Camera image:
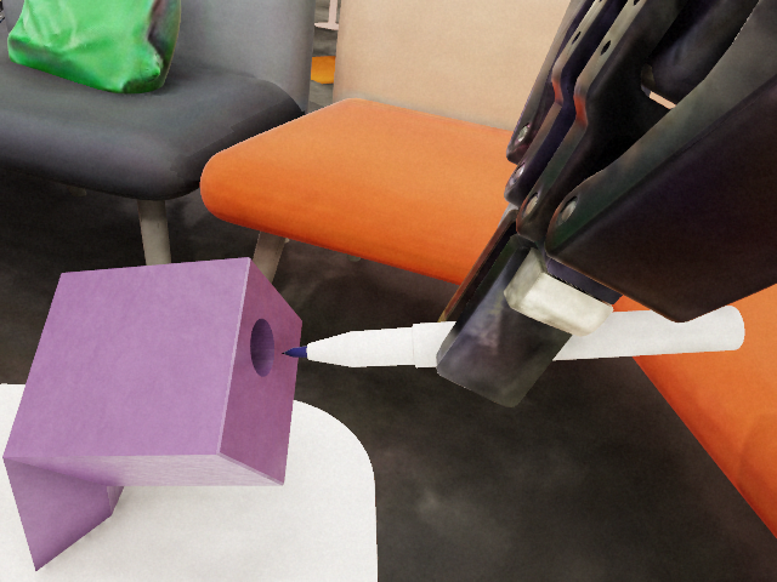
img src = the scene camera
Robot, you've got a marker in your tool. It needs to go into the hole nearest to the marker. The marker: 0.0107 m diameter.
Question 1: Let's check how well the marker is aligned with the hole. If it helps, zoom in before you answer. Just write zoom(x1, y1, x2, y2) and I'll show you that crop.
zoom(200, 220, 470, 490)
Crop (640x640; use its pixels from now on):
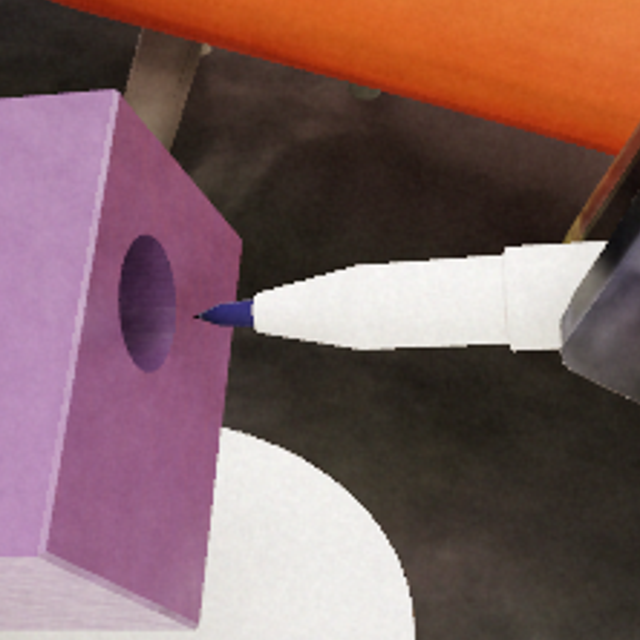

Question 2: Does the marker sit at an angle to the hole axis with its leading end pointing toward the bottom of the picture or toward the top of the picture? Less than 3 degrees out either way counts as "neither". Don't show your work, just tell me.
neither

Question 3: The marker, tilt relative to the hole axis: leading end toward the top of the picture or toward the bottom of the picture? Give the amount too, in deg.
0 degrees

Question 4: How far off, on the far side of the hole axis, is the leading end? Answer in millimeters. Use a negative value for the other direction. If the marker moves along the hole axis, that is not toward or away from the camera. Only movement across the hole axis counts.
2.3

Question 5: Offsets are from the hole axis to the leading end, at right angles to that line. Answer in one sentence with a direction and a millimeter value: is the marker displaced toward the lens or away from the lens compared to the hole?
It is displaced 2.3 mm away from the lens.

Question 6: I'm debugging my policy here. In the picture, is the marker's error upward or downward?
Downward

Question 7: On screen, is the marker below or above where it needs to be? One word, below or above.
below

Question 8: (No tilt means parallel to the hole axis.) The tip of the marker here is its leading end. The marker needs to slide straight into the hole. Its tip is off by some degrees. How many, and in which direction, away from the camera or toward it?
6 degrees, toward the camera.

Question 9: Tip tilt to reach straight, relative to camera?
6° away from the camera.

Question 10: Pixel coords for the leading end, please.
(192, 316)

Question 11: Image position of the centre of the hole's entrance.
(148, 303)

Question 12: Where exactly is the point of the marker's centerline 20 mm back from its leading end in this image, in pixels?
(378, 306)

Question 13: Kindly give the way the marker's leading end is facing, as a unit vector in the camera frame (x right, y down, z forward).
[-0.99, 0.07, 0.10]

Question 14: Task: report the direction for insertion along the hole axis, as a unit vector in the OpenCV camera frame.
[-0.98, 0.07, 0.21]

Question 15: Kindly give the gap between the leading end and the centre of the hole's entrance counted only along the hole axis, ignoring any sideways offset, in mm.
3.9

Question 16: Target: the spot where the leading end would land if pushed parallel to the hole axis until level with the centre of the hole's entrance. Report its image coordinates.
(158, 318)
